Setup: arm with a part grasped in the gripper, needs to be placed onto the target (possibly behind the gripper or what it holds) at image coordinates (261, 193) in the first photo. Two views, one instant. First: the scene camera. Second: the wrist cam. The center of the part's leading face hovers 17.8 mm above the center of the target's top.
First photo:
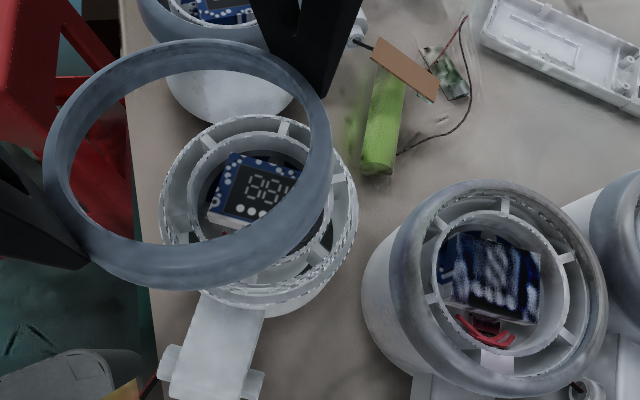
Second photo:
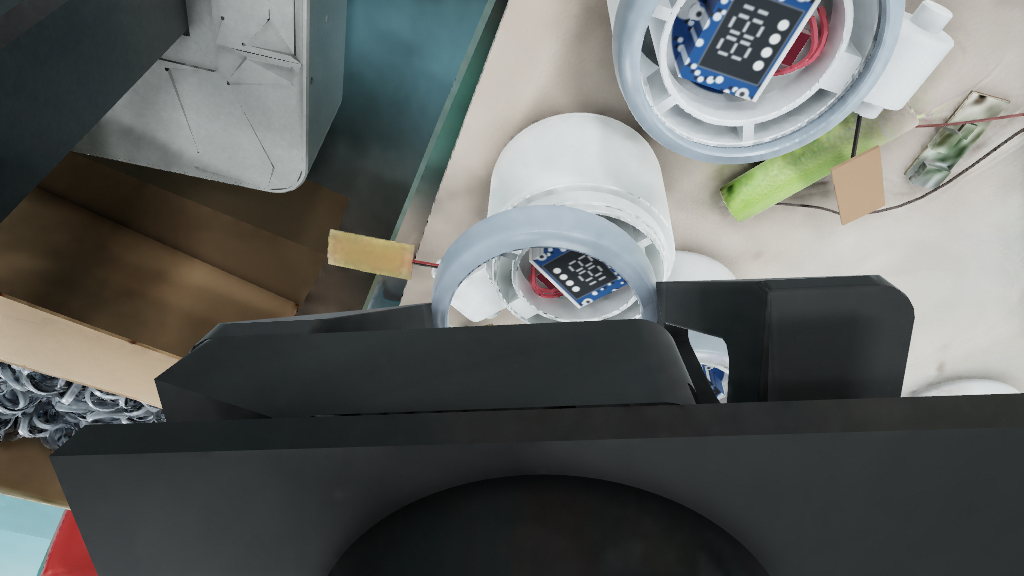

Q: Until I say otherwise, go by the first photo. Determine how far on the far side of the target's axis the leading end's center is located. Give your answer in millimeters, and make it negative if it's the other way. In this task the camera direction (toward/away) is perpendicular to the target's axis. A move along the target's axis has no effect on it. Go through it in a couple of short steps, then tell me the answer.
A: The first photo: leading end at (202, 161), target at (261, 193)
The second photo: leading end at (543, 302), target at (579, 279)
Let g be the gap along the axis, d the offset away from the first photo's camera, and s the offset to the right in the first photo
s ≈ -12.9 mm
In the first photo it looks 7.6 mm out along the axis: 0.37 g + 0.92 d + 0.15 s = 7.6
In the second photo it looks 5.8 mm out along the axis: 0.69 g - 0.63 d + 0.35 s = 5.8
Solving: g = 17.9 mm, d = 3.2 mm
=> +3.2

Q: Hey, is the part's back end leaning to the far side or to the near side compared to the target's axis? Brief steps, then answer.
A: If it were straight, the part would be seen about 28° from end-on
It's seen about 36° from end-on
Its back end leans 36 - 28 = 8° to the far side, so its leading end points to the near side
=> far side
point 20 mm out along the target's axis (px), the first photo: (260, 161)
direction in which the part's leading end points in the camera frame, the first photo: [-0.04, 0.47, 0.88]
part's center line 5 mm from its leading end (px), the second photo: (543, 314)
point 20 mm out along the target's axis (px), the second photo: (581, 329)
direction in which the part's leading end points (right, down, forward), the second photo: [0.04, -0.59, 0.81]
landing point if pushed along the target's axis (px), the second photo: (544, 258)
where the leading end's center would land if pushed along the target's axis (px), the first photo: (211, 190)
